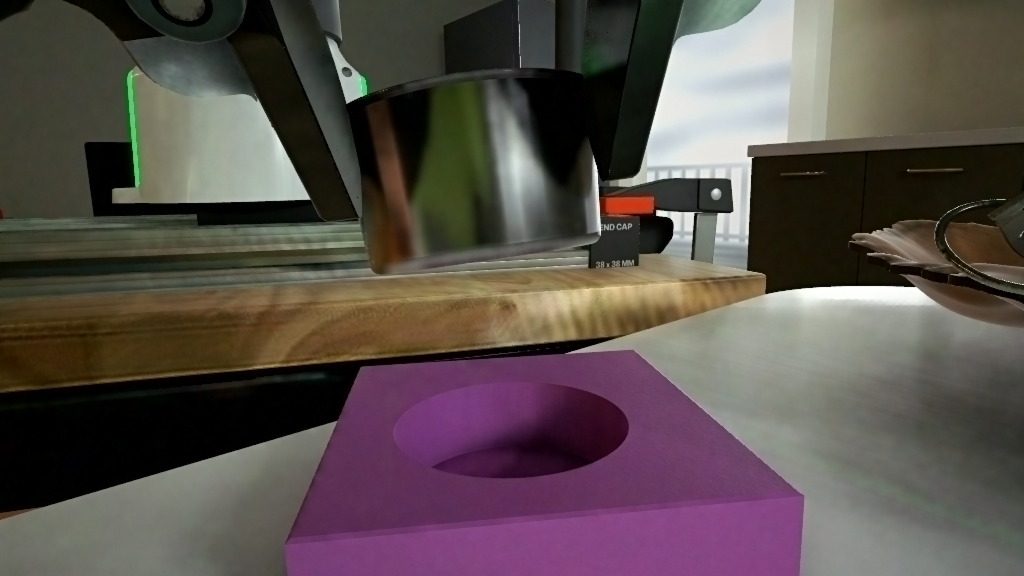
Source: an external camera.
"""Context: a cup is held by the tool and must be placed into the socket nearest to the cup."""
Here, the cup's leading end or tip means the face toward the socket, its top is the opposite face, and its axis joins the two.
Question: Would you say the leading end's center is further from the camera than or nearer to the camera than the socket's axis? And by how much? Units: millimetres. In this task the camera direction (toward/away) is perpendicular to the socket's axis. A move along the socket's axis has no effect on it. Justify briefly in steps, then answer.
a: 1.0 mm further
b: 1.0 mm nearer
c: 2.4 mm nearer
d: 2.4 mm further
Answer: Leading end at [487, 259], socket at [511, 420]
Gap along the axis ≈ 37.3 mm
Pushed straight in, it lands at [493, 425]
Its miss has a component of 4.3 px nearer to the camera
Scale that way ≈ 1.79 px/mm
Offset = 4.3 / 1.79 = 2.4 mm
Answer: c

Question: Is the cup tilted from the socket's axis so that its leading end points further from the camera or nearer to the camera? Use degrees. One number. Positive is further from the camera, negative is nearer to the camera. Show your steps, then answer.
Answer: If it were straight, the cup would be seen about 83° from end-on
It's seen about 89° from end-on
Its top leans 89 - 83 = 6° further from the camera, so its leading end points nearer to the camera
Answer: -6

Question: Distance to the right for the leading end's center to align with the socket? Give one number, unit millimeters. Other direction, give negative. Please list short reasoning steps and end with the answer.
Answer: Leading end at [487, 259], socket at [511, 420]
Gap along the axis ≈ 37.3 mm
Pushed straight in, it lands at [493, 425]
Its miss has a component of 17.7 px to the left
Scale that way ≈ 4.46 px/mm
Offset = 17.7 / 4.46 = 4.0 mm
Answer: 4.0

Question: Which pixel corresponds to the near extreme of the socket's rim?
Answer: [515, 478]

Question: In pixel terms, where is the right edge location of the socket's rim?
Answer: [626, 416]

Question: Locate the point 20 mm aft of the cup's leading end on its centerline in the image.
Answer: [473, 164]

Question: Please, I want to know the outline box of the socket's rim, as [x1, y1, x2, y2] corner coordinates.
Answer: [393, 381, 628, 478]

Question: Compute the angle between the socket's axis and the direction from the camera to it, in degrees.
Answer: 67°

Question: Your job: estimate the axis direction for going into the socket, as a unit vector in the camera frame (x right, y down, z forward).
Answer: [0.03, 0.98, 0.18]

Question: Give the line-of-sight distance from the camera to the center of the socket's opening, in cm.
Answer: 13.7 cm

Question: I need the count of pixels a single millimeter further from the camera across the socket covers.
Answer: 1.8

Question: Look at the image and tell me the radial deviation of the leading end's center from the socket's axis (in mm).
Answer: 4.6 mm
